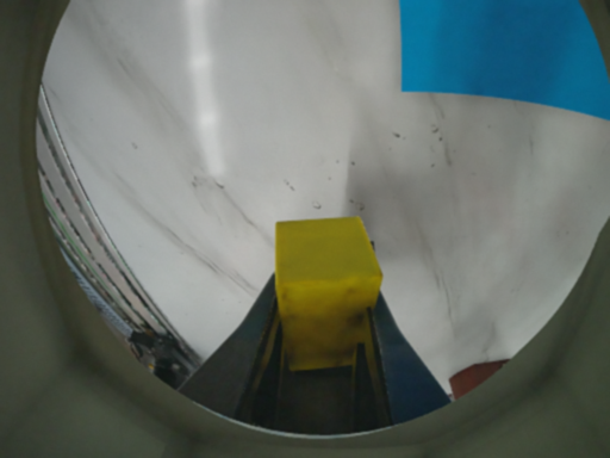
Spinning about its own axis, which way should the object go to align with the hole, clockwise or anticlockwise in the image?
It should go clockwise.
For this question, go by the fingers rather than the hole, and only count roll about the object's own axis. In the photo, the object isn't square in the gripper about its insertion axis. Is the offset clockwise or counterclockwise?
Counterclockwise
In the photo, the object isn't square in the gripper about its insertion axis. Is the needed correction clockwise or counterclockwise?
Clockwise
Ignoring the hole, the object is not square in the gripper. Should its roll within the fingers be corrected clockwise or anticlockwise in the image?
Clockwise
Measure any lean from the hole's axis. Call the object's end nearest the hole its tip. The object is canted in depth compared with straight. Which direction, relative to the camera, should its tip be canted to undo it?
Away from the camera
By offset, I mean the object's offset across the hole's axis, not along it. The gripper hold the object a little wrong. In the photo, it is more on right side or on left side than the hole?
Left side
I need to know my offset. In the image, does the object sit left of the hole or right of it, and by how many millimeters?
Left of it, 4.4 mm
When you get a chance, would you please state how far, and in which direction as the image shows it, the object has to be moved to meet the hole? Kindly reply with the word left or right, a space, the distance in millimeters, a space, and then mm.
right 4.4 mm
